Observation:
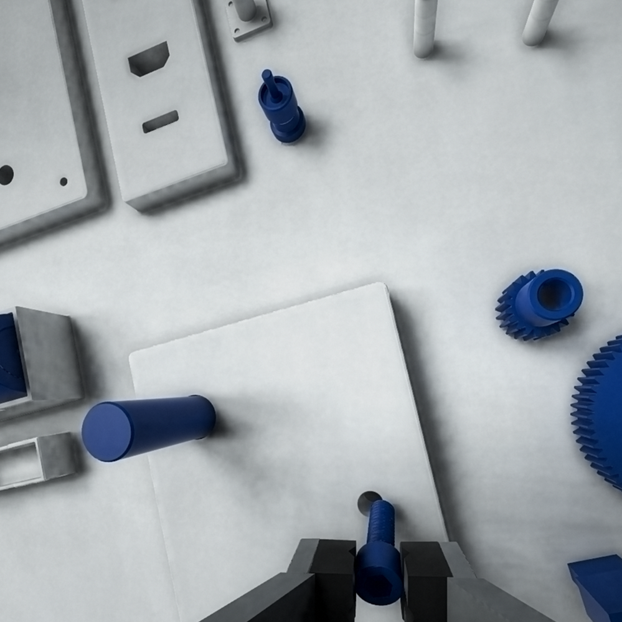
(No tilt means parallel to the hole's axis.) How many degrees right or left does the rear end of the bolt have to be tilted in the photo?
4° left.
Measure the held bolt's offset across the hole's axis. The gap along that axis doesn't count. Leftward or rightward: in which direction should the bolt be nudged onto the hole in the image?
Leftward
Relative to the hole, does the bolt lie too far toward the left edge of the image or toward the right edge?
It lies too far toward the right edge.
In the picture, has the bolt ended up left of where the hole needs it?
No
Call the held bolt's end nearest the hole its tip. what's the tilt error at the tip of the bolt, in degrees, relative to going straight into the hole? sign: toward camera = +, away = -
+15°
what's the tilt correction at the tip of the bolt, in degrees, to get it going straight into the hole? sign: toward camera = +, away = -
-15°
